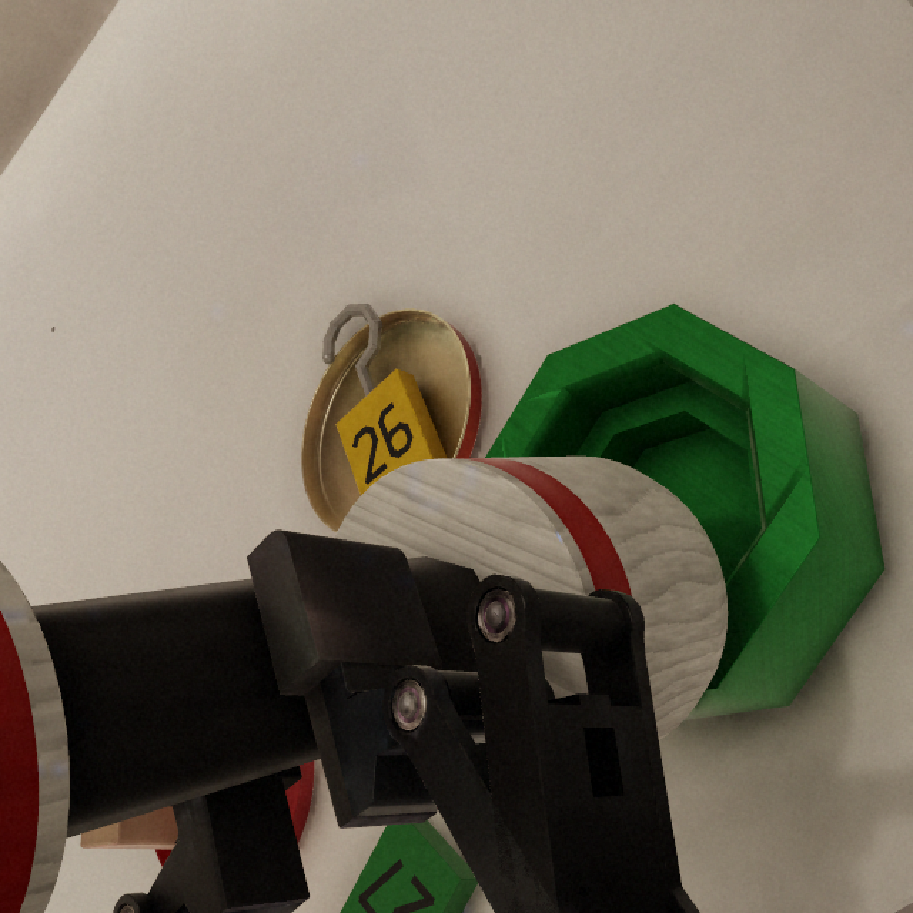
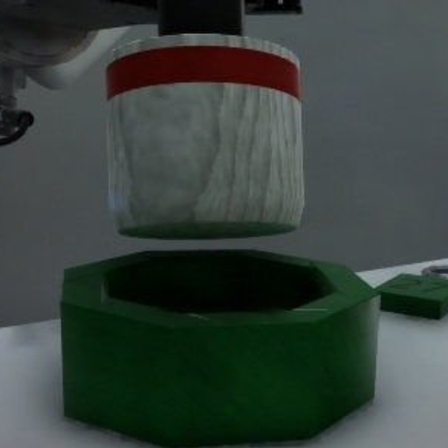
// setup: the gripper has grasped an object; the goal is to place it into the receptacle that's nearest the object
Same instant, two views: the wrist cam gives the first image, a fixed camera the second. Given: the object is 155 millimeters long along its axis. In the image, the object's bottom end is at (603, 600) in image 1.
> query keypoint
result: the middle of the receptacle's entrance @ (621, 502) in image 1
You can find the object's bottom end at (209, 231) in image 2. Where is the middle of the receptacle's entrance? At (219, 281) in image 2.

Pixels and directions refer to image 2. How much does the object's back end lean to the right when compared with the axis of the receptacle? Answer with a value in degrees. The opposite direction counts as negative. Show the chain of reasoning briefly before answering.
Leading end at (209, 231)
50 mm back along its center line: (202, 49)
If it were straight, that would be at (211, 41)
The difference has a component of 8.8 px to the left
At about 3.8 px/mm, that's 8.8 / 3.8 = 2.3 mm
Its back end leans asin(2.3 / 50) = 3° that way, so its leading end points to the right
So: -3

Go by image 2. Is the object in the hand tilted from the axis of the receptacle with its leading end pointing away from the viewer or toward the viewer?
toward

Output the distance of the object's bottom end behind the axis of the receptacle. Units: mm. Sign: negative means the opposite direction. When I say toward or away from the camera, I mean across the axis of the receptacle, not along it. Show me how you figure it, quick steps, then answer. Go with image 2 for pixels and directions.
Image 2: leading end at (209, 231), receptacle at (219, 281)
Image 1: leading end at (603, 600), receptacle at (621, 502)
Let g be the gap along the axis, d the offset away from image 2's camera, and s the offset to the right in image 2
s ≈ -2.7 mm
In image 2 it looks 13.5 mm out along the axis: 0.97 g + 0.24 d = 13.5
In image 1 it looks 17.7 mm across the axis (down is positive): 0.91 d + 0.42 s = 17.7
Solving: g = 8.8 mm, d = 20.7 mm
So: 20.7

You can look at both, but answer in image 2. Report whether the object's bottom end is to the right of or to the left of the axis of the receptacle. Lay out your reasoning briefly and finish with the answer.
Leading end at (209, 231), receptacle at (219, 281)
Gap along the axis ≈ 8.7 mm
Pushed straight in, it lands at (208, 262)
Its miss has a component of 10.4 px to the left
Scale that way ≈ 3.82 px/mm
Offset = 10.4 / 3.82 = 2.7 mm
So: left
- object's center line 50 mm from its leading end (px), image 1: (423, 639)
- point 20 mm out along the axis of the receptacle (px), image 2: (220, 202)
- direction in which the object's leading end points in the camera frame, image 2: [0.04, 1.00, -0.02]
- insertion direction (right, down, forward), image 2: [-0.05, 0.97, 0.25]
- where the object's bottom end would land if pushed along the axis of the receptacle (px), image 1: (629, 608)

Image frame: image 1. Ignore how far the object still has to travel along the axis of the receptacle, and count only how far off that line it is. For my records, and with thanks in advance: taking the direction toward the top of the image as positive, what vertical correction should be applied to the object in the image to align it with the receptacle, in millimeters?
+18.5 mm

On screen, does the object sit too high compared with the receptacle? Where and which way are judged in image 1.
No

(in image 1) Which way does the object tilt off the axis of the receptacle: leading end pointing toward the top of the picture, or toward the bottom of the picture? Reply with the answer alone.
up

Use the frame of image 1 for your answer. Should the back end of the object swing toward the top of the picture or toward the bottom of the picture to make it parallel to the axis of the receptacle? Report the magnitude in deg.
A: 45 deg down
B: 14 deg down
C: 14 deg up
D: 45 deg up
C
